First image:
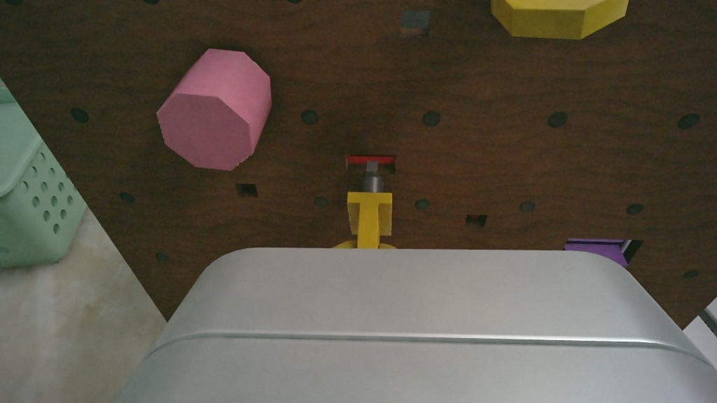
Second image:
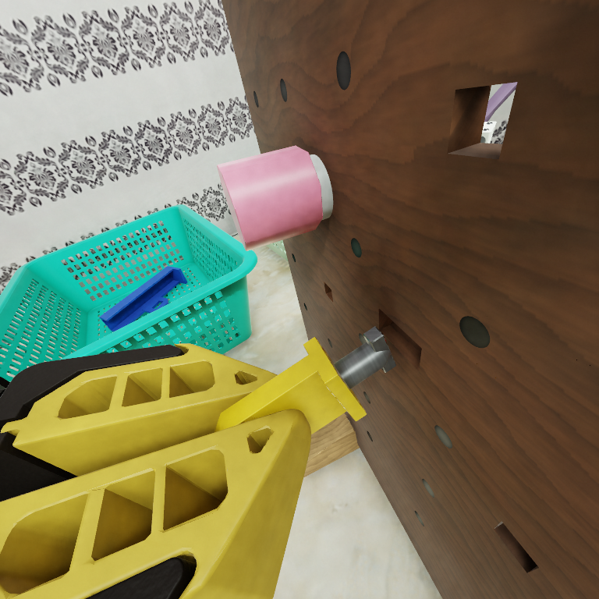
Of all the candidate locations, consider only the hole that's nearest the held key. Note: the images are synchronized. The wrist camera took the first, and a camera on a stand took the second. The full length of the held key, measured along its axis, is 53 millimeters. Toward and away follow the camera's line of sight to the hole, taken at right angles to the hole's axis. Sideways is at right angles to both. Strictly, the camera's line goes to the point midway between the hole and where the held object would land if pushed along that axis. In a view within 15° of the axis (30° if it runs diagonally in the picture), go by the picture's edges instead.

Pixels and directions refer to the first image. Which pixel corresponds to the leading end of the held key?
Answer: (372, 173)
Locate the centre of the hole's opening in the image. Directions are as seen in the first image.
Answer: (370, 164)
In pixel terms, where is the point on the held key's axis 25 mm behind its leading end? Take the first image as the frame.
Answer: (369, 237)
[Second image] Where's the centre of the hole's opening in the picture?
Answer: (397, 337)
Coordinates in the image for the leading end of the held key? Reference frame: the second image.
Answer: (386, 346)
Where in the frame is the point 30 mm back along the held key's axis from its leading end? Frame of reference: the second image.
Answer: (296, 406)
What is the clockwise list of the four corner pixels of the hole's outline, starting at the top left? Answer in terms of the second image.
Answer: (378, 308), (422, 348), (419, 371), (379, 329)
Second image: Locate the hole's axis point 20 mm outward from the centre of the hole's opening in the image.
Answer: (334, 366)
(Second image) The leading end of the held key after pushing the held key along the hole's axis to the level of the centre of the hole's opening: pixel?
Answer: (399, 340)
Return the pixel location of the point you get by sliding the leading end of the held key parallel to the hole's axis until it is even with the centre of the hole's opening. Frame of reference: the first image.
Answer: (373, 165)
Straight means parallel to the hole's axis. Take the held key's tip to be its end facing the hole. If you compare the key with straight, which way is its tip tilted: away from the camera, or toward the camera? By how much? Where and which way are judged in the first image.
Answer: Toward the camera, 16 degrees
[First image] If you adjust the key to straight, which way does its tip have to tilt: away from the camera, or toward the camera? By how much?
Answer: Away from the camera, 16 degrees
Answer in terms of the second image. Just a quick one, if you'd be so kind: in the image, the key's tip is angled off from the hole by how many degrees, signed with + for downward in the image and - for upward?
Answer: -9°
